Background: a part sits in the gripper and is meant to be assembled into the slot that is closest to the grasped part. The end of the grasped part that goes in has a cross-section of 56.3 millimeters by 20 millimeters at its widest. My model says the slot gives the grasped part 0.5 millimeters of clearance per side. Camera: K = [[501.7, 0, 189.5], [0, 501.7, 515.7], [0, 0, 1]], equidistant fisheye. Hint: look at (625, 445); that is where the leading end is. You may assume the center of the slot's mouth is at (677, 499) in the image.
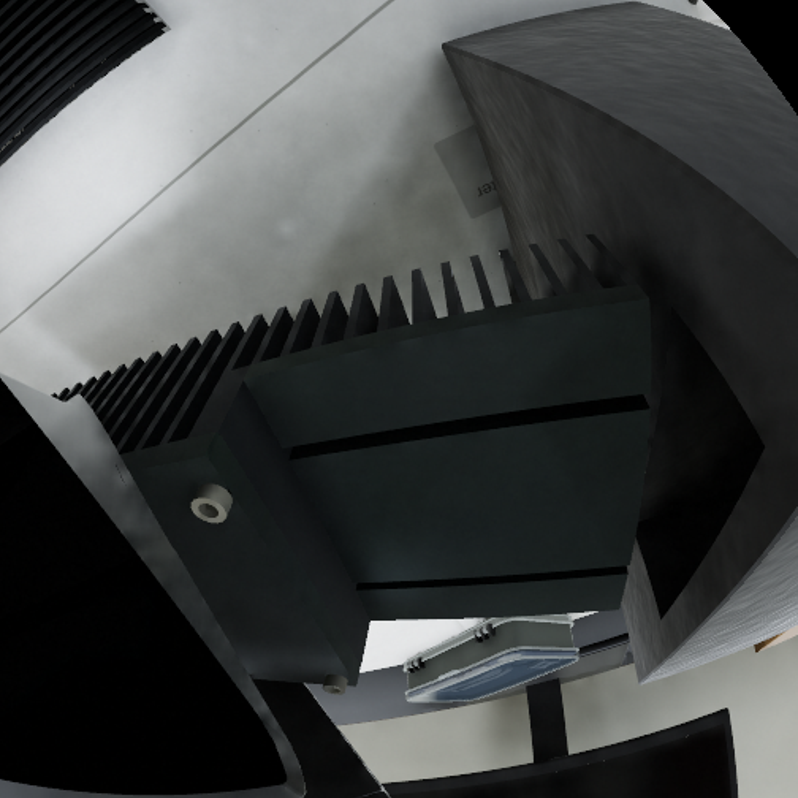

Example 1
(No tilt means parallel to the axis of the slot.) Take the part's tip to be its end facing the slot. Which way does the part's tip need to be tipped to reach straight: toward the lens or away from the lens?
Away from the lens, by 5°.
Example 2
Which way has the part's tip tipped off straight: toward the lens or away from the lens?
Toward the lens, by 5°.
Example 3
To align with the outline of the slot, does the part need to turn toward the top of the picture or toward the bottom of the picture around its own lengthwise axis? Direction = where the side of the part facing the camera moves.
down
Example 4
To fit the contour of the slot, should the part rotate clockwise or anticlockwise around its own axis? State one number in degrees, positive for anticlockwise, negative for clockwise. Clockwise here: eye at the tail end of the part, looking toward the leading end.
-14
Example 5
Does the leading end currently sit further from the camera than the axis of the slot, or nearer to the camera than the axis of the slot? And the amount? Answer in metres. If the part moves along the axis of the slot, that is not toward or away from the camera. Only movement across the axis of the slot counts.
0.0033 m nearer
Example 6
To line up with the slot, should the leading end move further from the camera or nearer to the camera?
further
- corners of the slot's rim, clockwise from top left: (671, 306), (765, 446), (660, 620), (631, 524)
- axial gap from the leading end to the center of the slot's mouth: 0.0077 m
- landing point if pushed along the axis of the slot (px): (667, 432)
